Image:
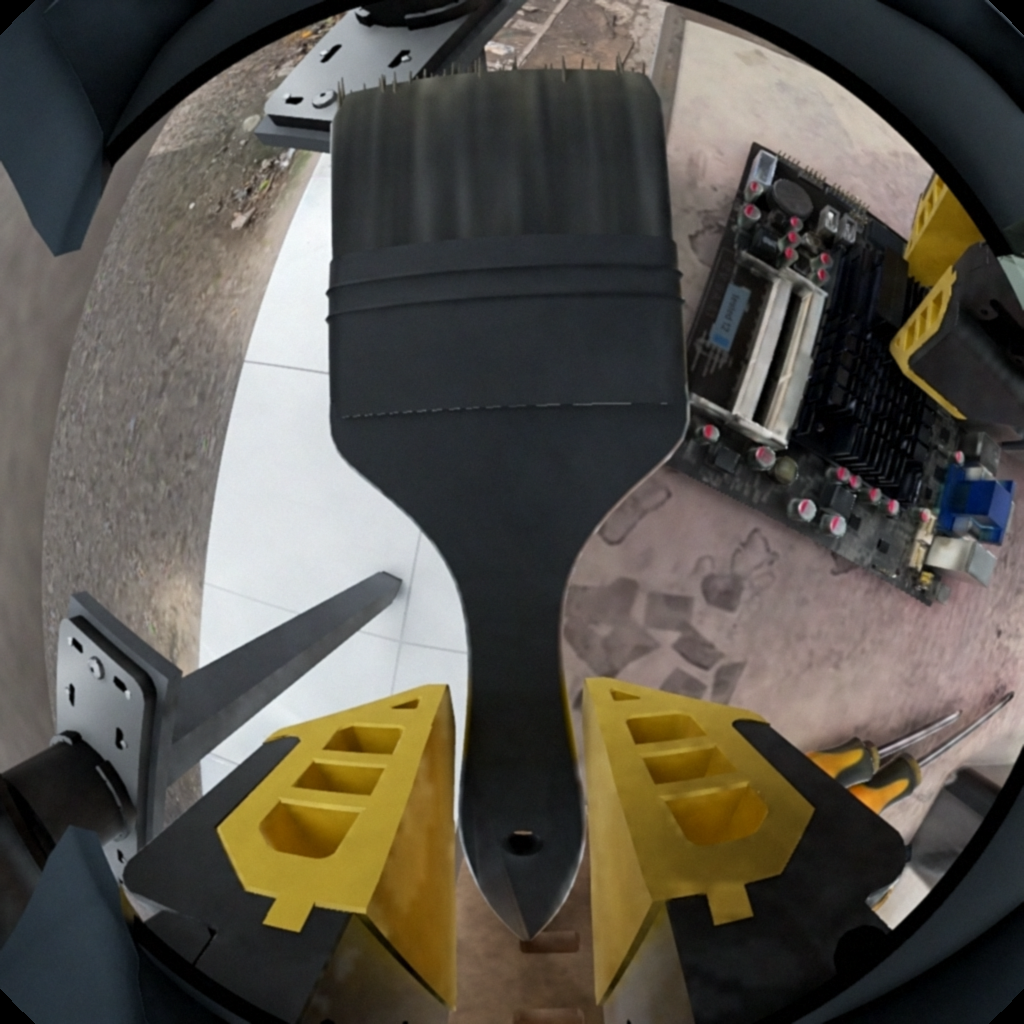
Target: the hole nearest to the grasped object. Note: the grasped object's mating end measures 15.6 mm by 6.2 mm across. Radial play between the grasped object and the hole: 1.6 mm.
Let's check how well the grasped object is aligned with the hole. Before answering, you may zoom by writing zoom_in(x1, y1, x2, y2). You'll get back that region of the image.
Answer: zoom_in(420, 740, 660, 980)
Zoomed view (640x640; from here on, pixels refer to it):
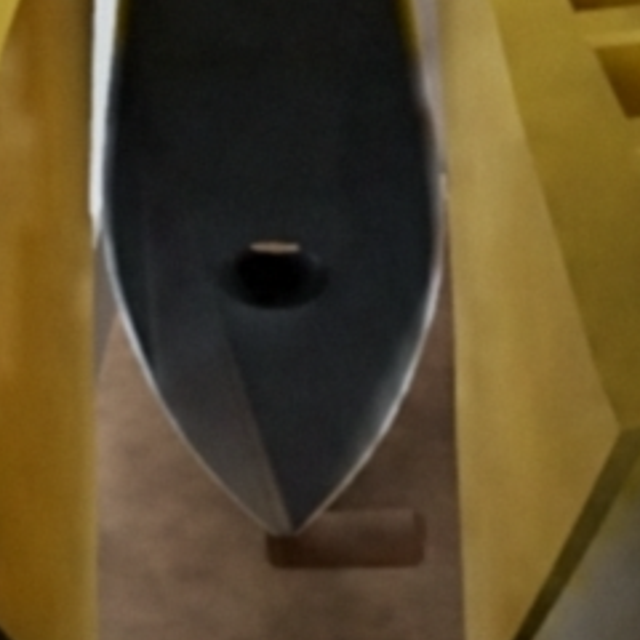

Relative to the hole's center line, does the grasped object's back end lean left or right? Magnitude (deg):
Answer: 0 degrees

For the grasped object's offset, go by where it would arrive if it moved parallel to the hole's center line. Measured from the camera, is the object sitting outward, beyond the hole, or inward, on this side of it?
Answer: Inward

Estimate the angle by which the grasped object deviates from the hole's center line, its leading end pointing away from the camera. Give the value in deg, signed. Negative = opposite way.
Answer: 7

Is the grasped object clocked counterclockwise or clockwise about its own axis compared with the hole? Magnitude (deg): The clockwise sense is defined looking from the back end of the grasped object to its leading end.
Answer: Counterclockwise, 1 degree
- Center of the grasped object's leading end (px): (285, 522)
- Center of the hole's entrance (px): (345, 539)
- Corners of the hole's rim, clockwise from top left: (266, 510), (426, 508), (429, 566), (261, 568)
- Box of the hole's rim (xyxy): [261, 508, 429, 568]
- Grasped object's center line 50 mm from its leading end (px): (275, 262)
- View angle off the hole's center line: 36 degrees
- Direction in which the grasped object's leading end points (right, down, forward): [0.04, 0.99, 0.17]
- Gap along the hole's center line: 5 mm
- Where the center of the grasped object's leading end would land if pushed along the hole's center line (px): (286, 545)
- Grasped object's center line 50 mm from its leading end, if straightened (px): (271, 220)
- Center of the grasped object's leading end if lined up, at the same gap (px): (346, 516)
